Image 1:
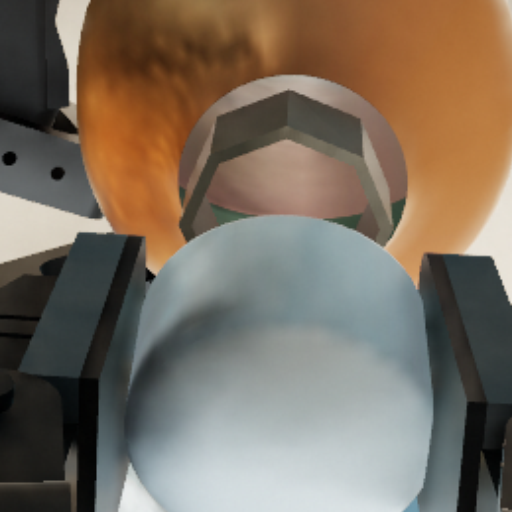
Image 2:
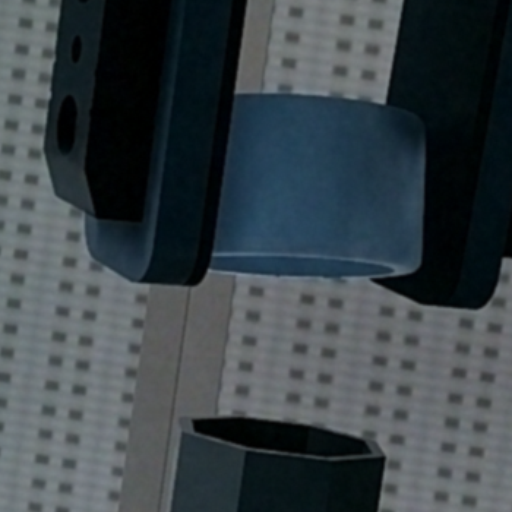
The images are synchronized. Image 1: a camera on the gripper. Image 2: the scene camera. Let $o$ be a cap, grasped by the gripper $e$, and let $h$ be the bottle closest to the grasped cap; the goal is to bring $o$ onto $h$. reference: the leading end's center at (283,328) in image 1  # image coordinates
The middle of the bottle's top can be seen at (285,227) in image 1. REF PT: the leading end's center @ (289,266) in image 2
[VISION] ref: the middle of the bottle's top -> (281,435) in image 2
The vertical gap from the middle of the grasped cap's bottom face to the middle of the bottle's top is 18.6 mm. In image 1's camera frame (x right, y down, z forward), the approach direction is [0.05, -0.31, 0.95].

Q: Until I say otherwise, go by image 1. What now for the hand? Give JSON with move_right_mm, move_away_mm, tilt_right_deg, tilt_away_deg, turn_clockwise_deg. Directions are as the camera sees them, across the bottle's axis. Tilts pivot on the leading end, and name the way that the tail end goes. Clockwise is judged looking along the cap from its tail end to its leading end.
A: {"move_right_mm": -0.3, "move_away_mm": -3.5, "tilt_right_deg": -1, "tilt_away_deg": -12, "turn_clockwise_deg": 0}
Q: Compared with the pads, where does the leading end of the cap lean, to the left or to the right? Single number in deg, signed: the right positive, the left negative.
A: -0.2
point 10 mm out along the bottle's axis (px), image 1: (283,263)
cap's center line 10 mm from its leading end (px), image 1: (281,393)
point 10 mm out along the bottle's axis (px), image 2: (294,347)
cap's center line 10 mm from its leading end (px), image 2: (292,178)
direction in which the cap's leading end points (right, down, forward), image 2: [-0.03, 1.00, -0.07]
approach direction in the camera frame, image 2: [-0.15, 0.98, 0.11]
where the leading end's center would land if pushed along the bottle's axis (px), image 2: (265,429)
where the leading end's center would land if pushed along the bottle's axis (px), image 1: (287,255)
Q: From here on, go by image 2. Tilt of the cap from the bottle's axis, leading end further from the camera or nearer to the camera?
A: nearer
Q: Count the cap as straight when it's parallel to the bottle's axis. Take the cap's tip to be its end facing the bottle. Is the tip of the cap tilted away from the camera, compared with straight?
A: No
